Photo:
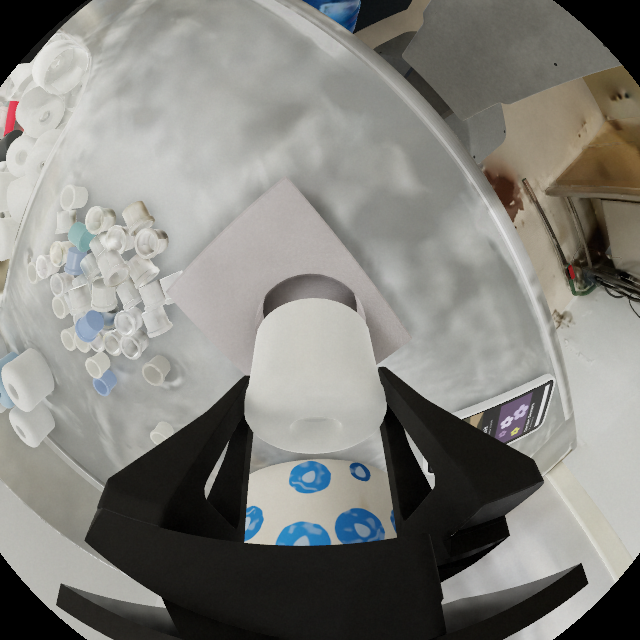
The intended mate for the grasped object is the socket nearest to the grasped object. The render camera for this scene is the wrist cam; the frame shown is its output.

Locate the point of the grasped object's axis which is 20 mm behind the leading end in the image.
(314, 376)

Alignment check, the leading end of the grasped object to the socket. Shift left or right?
left

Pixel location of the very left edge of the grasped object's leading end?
(256, 347)

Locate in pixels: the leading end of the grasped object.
(313, 345)

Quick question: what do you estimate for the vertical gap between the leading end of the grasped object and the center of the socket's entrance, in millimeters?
9.7

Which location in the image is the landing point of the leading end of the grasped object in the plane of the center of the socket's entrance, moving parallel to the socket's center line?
(312, 337)

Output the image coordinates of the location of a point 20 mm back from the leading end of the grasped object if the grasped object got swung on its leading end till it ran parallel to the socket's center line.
(314, 365)

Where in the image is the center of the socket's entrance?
(310, 329)

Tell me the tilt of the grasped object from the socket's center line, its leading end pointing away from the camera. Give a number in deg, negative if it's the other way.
-18.2

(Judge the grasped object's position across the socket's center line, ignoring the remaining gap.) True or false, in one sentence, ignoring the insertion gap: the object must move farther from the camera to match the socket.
False, it must not move farther from the camera.

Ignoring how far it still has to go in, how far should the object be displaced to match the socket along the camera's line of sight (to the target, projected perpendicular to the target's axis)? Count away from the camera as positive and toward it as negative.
-4.8 mm

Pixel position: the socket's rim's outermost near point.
(308, 273)

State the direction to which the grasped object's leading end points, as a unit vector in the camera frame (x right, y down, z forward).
[-0.04, -0.63, 0.78]

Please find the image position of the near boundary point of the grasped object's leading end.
(311, 297)

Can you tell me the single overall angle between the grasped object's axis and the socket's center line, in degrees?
18.2
